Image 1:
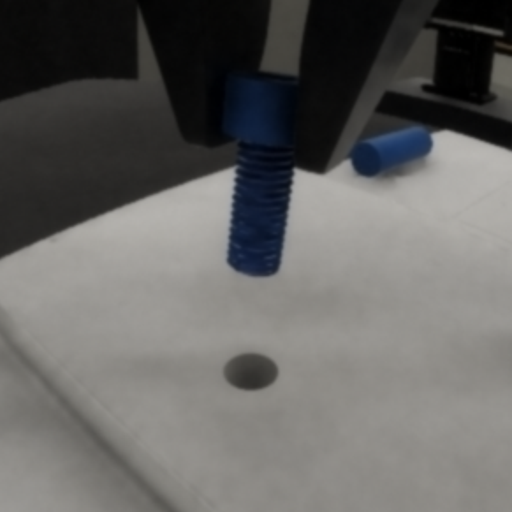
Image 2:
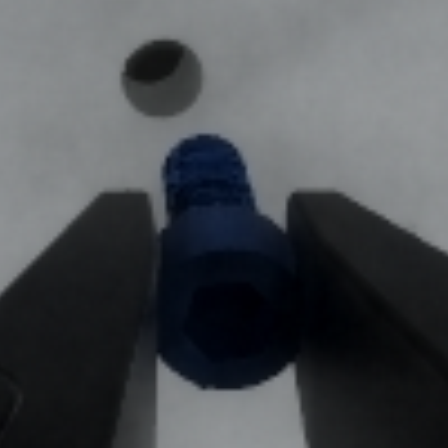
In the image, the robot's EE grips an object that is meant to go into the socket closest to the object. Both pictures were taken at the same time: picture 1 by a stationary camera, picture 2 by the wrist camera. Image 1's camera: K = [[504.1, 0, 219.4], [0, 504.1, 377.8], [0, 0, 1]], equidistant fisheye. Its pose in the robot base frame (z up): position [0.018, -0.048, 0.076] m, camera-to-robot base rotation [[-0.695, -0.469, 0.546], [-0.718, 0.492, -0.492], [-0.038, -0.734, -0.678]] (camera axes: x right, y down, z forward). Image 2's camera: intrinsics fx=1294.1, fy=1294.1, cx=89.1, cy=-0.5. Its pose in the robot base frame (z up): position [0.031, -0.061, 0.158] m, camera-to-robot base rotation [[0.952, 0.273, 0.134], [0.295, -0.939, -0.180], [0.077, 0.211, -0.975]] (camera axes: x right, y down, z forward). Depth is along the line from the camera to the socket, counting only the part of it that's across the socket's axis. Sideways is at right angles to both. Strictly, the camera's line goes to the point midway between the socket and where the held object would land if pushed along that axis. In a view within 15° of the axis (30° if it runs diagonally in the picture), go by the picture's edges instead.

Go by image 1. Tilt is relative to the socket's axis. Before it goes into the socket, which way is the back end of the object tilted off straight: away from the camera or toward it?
The back end is tilted 2° away from the camera.
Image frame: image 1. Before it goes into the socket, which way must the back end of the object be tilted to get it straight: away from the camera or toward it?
The back end must be tilted 2° toward the camera.
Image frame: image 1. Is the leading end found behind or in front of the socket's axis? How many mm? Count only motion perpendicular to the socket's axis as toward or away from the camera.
4.8 mm behind
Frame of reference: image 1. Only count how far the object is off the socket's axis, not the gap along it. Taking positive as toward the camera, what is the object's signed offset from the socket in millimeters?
-4.8 mm
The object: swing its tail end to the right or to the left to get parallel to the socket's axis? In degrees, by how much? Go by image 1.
6 deg left
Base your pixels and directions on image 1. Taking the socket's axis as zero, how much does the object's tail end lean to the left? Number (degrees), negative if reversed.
-6
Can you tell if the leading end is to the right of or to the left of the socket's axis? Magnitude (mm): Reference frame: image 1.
0.4 mm right
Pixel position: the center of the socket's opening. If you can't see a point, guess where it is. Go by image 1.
[250, 370]
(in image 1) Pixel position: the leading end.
[253, 264]
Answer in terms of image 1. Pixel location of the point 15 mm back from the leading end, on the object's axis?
[264, 170]
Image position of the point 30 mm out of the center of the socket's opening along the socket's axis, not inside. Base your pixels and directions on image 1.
[250, 199]
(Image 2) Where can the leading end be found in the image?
[203, 169]
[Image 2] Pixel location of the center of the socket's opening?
[162, 79]
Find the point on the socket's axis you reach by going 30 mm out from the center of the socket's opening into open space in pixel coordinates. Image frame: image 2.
[207, 171]
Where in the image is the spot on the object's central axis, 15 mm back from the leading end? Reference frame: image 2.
[216, 241]
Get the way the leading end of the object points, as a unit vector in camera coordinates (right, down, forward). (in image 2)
[0.00, -0.29, 0.96]
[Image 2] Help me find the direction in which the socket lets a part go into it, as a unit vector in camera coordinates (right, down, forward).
[-0.08, -0.21, 0.97]
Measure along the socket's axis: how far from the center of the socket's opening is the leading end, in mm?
17.2 mm
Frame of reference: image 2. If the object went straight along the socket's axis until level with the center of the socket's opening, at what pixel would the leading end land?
[178, 117]
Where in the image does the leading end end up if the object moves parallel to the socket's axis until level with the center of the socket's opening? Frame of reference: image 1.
[253, 351]
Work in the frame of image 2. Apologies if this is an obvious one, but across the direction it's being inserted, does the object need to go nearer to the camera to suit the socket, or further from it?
nearer
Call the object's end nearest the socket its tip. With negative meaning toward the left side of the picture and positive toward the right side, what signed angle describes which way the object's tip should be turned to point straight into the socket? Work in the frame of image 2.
-6°
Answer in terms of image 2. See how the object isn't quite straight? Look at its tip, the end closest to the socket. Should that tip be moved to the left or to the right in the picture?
Left
